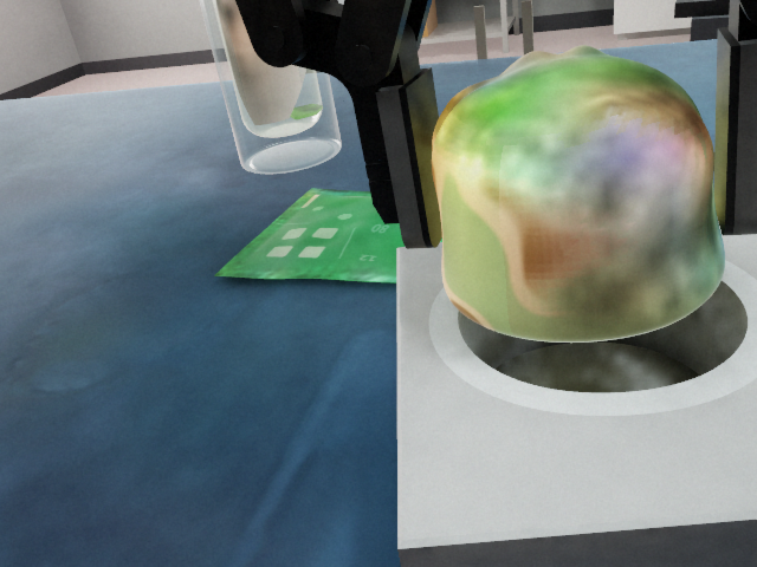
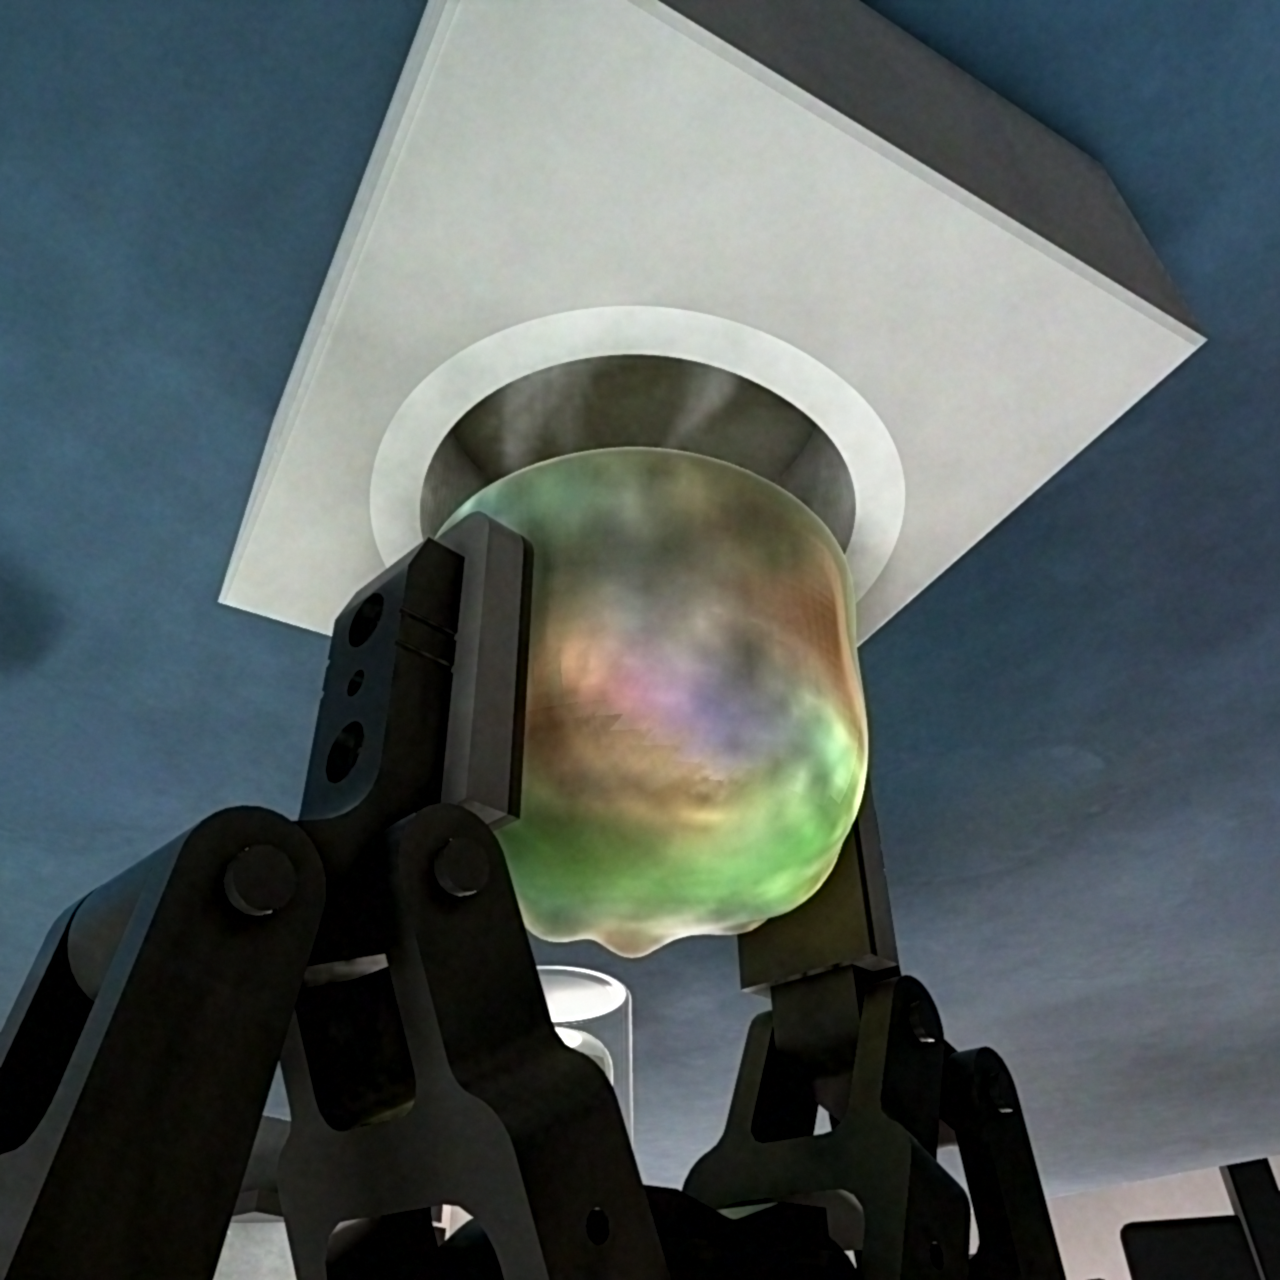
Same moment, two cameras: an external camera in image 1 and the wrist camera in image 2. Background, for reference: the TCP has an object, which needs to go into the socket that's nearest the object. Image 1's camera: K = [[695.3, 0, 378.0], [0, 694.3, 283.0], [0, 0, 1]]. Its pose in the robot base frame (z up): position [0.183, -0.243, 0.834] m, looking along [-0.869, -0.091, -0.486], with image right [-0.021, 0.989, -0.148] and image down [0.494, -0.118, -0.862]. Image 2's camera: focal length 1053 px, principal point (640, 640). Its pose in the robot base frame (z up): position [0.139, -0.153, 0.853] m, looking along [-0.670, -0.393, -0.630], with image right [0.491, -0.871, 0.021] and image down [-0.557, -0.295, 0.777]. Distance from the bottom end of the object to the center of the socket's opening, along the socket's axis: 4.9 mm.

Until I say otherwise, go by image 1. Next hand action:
Tilt the object's back end 3° to the right and 3° toward the viewer, pivoting on its leading end. Shift the object 4 mm to the right and 5 mm toward the viewer. Then push it straight in.

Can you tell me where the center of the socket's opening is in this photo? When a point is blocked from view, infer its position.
(594, 308)

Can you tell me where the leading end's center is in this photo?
(577, 279)

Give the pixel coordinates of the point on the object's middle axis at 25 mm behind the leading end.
(570, 177)

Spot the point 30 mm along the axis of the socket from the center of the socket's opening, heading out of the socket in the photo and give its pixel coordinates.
(594, 188)

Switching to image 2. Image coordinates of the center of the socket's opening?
(638, 532)

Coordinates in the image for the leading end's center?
(633, 586)

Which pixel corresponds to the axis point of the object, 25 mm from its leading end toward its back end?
(637, 734)

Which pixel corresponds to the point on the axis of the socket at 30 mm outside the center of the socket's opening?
(642, 699)

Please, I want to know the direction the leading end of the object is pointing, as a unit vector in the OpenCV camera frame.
[-0.02, -0.82, 0.57]

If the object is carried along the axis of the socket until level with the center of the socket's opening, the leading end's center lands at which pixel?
(633, 562)

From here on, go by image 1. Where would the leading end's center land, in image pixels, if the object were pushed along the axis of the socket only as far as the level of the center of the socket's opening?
(577, 296)
